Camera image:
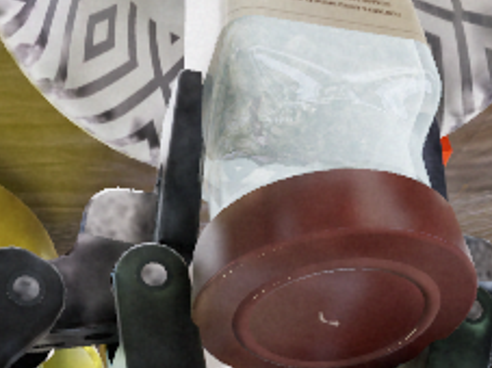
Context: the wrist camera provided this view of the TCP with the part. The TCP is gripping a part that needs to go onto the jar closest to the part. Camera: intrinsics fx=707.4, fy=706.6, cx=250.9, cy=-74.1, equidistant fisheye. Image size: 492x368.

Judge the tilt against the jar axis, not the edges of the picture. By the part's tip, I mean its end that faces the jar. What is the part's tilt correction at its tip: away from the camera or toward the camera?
The tip needs 7° toward the camera.
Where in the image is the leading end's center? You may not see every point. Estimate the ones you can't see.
(328, 259)
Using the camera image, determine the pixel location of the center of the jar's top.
(324, 229)
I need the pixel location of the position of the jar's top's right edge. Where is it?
(436, 208)
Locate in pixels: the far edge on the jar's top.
(332, 280)
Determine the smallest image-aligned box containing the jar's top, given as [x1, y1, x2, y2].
[208, 159, 435, 283]
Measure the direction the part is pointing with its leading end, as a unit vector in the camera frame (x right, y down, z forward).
[-0.04, -0.43, 0.90]
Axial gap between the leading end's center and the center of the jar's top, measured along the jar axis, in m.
0.0061 m
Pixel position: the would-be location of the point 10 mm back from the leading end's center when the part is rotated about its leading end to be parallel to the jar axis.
(336, 311)
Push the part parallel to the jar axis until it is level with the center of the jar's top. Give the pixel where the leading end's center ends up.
(323, 229)
